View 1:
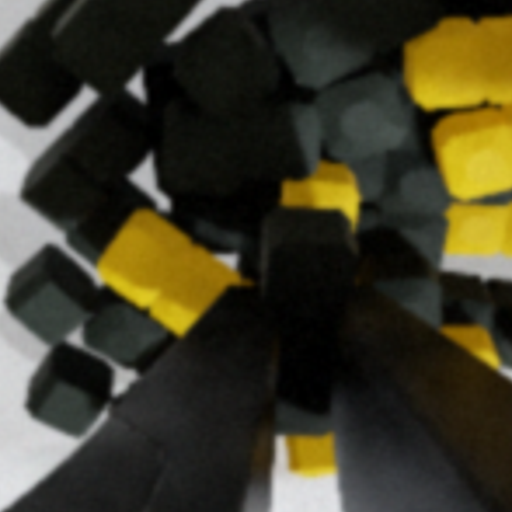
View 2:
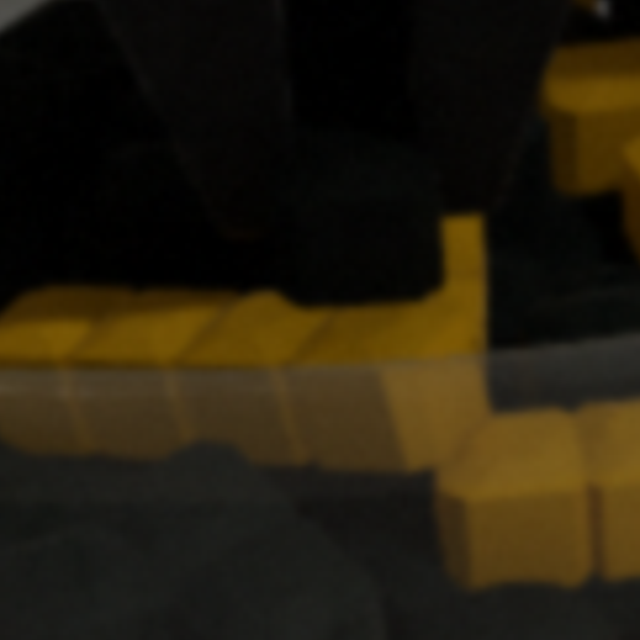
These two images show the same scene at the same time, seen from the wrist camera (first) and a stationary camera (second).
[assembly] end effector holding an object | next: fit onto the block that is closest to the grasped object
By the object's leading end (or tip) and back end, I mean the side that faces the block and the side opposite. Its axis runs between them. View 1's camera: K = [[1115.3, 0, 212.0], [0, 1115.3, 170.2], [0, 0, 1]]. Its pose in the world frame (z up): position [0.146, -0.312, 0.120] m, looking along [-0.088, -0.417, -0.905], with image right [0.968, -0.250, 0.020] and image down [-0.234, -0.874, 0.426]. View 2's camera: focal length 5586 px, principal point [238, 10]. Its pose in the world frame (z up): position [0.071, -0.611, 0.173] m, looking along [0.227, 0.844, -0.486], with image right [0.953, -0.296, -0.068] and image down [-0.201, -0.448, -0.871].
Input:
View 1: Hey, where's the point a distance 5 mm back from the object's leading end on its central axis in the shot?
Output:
[302, 335]
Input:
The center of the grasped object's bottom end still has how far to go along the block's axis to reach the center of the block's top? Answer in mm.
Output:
7 mm
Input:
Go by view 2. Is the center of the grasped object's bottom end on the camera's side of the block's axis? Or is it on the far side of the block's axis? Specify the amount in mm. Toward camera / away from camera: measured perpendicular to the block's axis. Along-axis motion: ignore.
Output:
camera's side, 3 mm
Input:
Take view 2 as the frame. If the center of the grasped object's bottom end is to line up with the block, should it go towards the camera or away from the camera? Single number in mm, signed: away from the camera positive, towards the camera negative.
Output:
+3
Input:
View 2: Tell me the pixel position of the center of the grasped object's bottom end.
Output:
[357, 175]
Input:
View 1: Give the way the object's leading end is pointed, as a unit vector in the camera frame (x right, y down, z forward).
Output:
[-0.01, -0.49, 0.87]
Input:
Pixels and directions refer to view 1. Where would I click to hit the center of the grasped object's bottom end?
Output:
[298, 305]
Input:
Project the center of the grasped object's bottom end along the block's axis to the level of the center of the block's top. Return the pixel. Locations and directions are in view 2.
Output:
[365, 289]
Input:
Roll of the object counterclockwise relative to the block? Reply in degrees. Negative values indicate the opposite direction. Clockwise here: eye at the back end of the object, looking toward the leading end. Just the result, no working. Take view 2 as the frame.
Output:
+3
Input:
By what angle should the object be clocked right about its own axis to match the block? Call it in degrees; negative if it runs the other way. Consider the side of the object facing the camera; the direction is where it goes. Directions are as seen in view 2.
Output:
-3
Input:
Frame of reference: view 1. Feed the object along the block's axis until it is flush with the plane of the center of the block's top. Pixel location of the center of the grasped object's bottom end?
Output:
[293, 270]
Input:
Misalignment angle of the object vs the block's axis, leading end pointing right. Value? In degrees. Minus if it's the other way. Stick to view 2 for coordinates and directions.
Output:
+1
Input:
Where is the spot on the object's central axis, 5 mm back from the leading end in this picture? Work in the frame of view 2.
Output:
[350, 95]
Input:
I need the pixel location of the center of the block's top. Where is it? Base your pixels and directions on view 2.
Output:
[409, 259]
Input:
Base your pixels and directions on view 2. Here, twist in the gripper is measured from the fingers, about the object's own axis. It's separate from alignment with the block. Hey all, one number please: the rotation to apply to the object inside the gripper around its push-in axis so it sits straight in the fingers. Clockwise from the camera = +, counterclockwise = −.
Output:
-2°
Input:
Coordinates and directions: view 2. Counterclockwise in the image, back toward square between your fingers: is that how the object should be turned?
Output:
Yes
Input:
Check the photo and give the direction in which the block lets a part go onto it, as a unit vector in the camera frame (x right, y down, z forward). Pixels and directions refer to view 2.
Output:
[0.07, 0.87, 0.49]
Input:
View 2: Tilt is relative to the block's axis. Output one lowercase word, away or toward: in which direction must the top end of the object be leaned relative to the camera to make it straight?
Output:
away
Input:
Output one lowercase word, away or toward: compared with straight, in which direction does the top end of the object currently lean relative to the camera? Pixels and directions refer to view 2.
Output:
toward
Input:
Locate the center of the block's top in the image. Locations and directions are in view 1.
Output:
[317, 247]
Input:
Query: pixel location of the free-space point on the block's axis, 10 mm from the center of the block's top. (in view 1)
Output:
[328, 297]
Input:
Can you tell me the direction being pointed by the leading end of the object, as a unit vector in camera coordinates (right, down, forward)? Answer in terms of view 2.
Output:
[0.08, 0.84, 0.54]
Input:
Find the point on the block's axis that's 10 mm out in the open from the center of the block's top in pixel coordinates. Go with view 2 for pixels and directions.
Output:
[398, 95]
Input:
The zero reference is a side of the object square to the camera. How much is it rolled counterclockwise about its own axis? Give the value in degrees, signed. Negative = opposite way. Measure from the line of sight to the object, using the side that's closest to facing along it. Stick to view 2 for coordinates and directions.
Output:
-1
